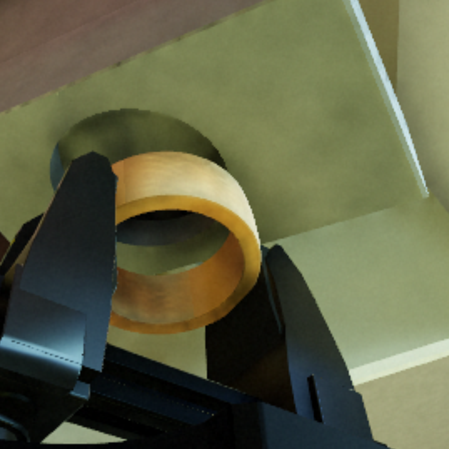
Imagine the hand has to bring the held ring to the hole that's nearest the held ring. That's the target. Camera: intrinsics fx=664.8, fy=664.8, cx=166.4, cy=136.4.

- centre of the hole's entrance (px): (138, 183)
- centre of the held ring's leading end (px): (161, 223)
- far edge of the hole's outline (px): (129, 244)
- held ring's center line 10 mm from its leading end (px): (164, 254)
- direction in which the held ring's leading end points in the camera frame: [-0.08, -0.55, 0.83]
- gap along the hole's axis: 7.5 mm
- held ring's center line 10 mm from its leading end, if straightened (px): (156, 256)
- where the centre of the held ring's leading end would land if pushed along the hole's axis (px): (164, 200)

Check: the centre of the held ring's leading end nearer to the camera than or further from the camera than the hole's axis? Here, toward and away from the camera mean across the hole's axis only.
further

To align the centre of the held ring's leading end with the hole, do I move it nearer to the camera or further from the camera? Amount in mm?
nearer, 4.1 mm

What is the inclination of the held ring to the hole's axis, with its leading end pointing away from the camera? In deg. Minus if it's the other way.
6

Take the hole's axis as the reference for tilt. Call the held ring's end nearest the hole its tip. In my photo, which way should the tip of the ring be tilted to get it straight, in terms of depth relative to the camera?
Toward the camera
